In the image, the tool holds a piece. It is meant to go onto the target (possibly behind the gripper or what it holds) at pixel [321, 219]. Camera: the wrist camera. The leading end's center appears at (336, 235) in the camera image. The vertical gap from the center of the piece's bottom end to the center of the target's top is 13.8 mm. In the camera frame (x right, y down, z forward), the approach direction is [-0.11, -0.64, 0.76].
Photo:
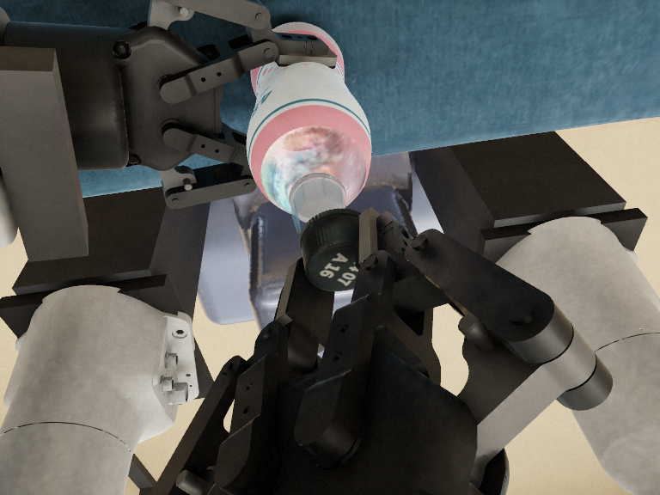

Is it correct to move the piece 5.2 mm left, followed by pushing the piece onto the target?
Not yet. Tilt the piece's tail end 6 deg toward the camera, pivoting on its leading end. Then make that move, and guide it straight on.
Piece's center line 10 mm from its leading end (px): (340, 253)
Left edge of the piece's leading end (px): (299, 242)
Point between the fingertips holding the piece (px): (344, 260)
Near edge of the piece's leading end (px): (332, 208)
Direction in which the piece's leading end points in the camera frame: [-0.15, -0.72, 0.68]
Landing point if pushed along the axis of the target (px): (332, 216)
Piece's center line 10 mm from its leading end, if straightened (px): (339, 251)
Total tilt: 7 deg
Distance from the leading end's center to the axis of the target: 5.3 mm
